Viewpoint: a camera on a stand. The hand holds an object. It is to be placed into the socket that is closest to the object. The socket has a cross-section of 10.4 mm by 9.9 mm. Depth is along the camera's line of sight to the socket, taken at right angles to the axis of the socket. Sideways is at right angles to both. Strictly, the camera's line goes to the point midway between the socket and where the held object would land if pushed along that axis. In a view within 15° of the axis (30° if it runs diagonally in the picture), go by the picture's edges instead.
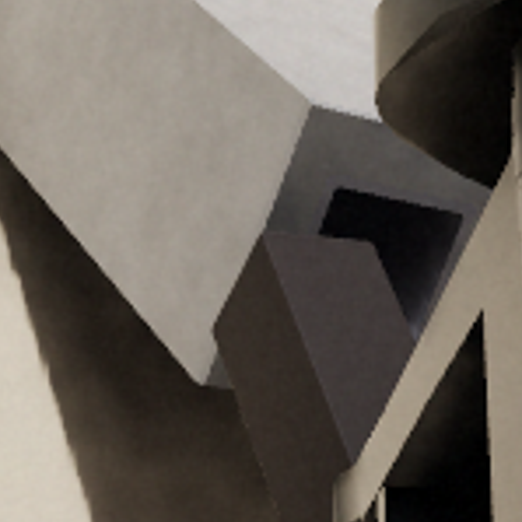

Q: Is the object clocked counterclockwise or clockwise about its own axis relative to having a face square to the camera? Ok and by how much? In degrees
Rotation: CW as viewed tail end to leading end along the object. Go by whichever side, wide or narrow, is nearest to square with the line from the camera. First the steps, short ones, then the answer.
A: Across its leading end, its midline runs from [233, 278] to [347, 287]
Square to the camera, that would run from [231, 304] to [350, 262]
So it's rolled about 35° clockwise
So: clockwise, 35°
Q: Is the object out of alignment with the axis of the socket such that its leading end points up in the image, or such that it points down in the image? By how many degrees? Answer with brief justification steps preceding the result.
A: Leading end at [291, 283]
10 mm back along its center line: [334, 398]
If it were straight, that would be at [356, 350]
The difference has a component of 50.4 px down in the image
At about 16.9 px/mm, that's 50.4 / 16.9 = 3.0 mm
Its tail end leans asin(3.0 / 10) = 17° that way, so its leading end points up in the image
So: up, 17°
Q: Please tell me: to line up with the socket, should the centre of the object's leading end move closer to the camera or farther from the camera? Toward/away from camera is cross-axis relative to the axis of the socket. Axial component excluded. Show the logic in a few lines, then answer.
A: Leading end at [291, 283], socket at [374, 271]
Gap along the axis ≈ 2.7 mm
Pushed straight in, it lands at [274, 266]
Its miss has a component of 72.2 px closer to the camera
Scale that way ≈ 12.88 px/mm
Offset = 72.2 / 12.88 = 5.6 mm
So: farther
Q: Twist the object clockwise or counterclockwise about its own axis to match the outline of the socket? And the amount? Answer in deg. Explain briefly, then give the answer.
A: Across its leading end, its midline runs from [233, 278] to [347, 287]
Matched to the socket, that would run from [235, 273] to [344, 292]
So it's rolled about 6° counterclockwise
So: clockwise, 6°
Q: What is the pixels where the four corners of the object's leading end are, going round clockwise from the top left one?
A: [258, 227], [373, 239], [321, 335], [208, 327]
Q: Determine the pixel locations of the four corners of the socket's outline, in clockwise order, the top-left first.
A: [336, 186], [465, 214], [410, 352], [280, 330]
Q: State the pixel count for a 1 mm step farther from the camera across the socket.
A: 12.5
